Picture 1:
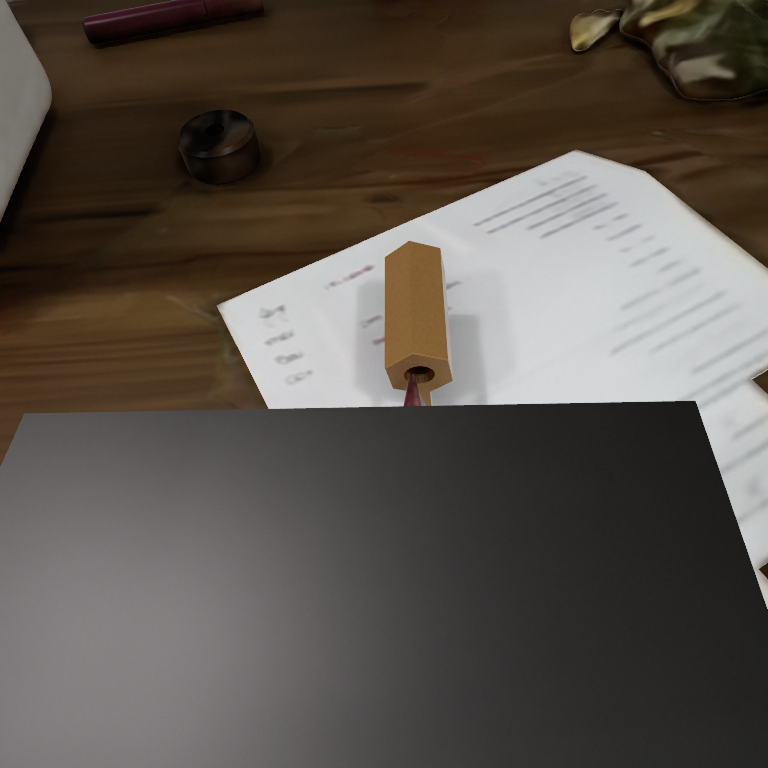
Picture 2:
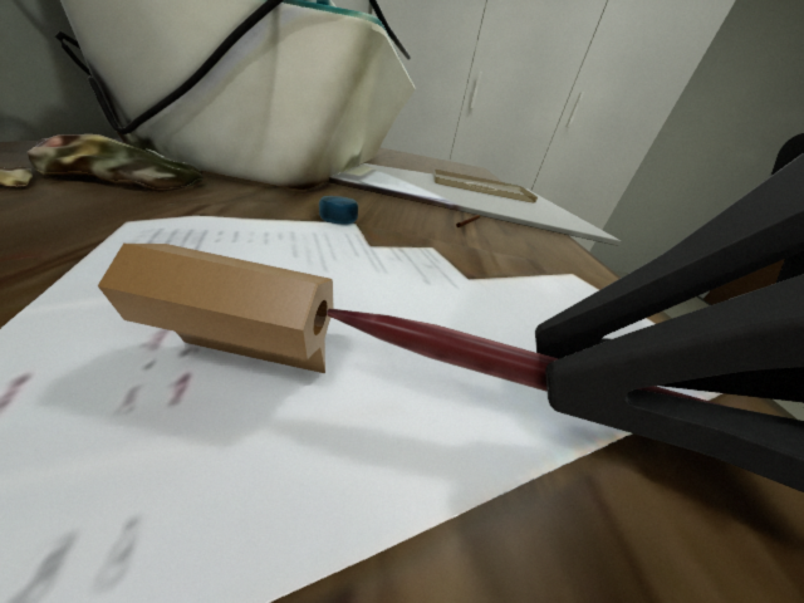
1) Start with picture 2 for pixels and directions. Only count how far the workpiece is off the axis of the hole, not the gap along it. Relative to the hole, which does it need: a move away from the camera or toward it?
away
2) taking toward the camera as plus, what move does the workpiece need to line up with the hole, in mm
-4.6 mm
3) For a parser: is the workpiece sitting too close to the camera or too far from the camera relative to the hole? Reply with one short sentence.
It is too close to the camera.
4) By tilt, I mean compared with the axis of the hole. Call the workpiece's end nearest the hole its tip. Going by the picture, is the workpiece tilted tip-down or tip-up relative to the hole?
tip-up
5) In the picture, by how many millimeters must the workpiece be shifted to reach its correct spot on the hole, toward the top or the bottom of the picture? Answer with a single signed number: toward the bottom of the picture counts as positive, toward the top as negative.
+2.0 mm
